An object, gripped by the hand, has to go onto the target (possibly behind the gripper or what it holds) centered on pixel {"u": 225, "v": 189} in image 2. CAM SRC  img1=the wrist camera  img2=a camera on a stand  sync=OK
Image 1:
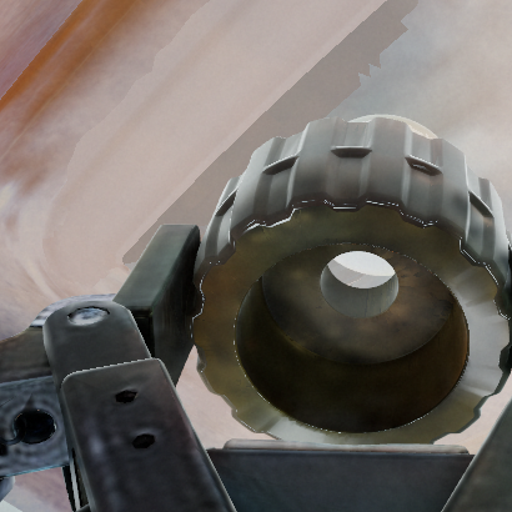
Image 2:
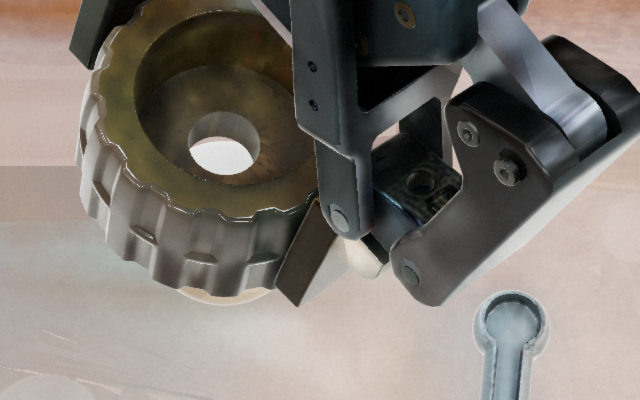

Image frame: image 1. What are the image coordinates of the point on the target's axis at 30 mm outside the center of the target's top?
(366,334)

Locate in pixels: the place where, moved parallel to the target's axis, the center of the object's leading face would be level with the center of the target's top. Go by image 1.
(365,239)

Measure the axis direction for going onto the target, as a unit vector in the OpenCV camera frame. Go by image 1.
[0.02, -0.61, 0.80]

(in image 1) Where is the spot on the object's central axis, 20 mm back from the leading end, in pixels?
(356,308)

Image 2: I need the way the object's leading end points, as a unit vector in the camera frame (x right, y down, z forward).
[-0.13, 0.46, 0.88]

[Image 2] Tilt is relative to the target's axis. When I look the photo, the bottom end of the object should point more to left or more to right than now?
right

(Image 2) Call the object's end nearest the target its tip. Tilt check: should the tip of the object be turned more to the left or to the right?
right

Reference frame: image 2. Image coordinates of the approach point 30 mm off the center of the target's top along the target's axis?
(226,128)

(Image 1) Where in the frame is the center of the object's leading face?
(363,254)

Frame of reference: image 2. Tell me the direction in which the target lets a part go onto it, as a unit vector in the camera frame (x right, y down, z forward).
[-0.04, 0.41, 0.91]

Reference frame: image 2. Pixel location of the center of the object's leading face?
(218,169)

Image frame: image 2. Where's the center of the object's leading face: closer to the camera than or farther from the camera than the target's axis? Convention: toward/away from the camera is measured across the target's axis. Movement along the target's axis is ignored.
farther

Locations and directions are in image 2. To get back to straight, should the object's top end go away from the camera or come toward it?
Toward

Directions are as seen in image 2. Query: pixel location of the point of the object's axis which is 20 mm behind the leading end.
(228,124)

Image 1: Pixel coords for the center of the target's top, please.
(377,241)

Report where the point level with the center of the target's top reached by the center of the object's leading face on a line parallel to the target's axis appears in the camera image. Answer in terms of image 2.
(218,180)

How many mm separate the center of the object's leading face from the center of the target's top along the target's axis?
6 mm

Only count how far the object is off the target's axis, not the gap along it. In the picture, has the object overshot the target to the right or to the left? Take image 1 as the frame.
It has overshot to the left.

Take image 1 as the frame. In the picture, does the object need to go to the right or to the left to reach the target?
It needs to go to the right.
